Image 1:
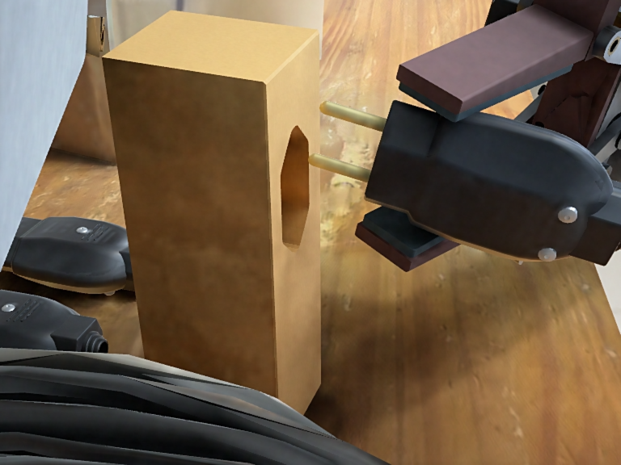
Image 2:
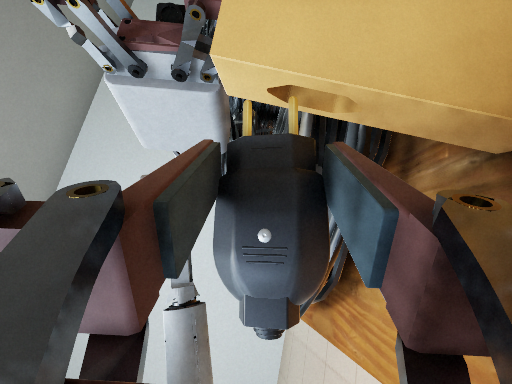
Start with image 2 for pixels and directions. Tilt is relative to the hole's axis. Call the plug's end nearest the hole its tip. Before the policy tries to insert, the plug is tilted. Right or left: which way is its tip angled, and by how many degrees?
Left, 12.9 degrees
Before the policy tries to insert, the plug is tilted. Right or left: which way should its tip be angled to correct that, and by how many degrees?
Right, 12.9 degrees
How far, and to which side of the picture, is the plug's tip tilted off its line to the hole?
12.9° to the left
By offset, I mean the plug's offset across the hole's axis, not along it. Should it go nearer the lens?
No
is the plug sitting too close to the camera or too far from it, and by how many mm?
too close to the camera, 3.6 mm
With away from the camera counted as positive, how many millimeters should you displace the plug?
3.6 mm
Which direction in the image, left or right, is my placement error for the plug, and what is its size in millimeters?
Left, 18.1 mm
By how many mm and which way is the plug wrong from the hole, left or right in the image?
18.1 mm left
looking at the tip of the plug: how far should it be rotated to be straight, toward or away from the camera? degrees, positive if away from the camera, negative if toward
-7.9°
